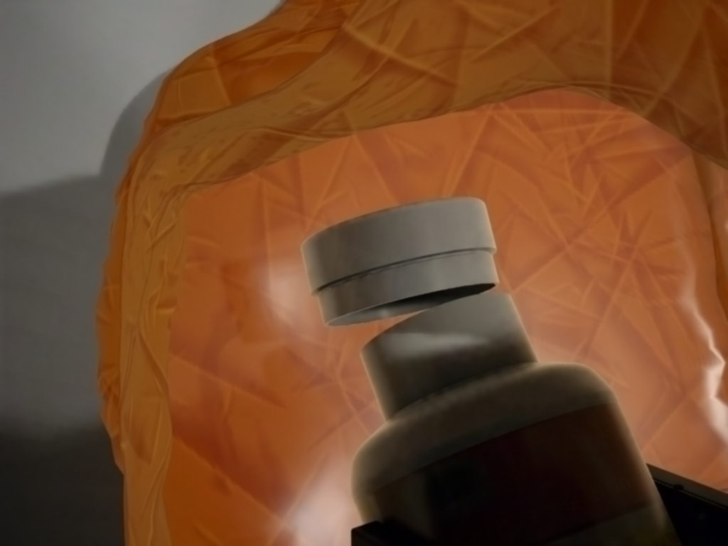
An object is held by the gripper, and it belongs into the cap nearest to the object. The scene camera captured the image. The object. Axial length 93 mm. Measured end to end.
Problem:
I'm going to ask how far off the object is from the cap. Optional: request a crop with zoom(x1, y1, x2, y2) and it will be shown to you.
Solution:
zoom(240, 186, 600, 546)
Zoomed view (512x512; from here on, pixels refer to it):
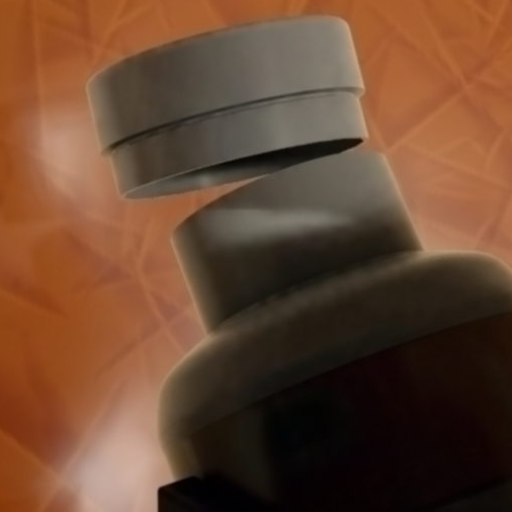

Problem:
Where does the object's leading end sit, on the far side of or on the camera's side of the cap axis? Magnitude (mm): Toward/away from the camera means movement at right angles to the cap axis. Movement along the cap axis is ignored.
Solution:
3.0 mm to the camera's side

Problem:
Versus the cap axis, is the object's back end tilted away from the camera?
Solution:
No

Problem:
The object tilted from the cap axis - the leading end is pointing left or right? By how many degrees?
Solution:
8° left

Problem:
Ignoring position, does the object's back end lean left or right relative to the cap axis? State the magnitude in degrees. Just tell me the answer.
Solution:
8° right

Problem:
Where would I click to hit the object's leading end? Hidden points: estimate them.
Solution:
(278, 201)

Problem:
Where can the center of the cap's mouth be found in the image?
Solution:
(243, 169)

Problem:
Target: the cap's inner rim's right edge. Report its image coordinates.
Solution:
(363, 140)

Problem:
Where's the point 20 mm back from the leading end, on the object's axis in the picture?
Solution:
(330, 332)

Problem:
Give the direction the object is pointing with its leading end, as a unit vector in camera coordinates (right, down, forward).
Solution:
[-0.34, -0.89, 0.30]

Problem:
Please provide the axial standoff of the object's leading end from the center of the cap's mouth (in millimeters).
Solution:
5.8

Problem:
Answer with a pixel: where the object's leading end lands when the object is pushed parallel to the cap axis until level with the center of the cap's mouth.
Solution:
(268, 161)
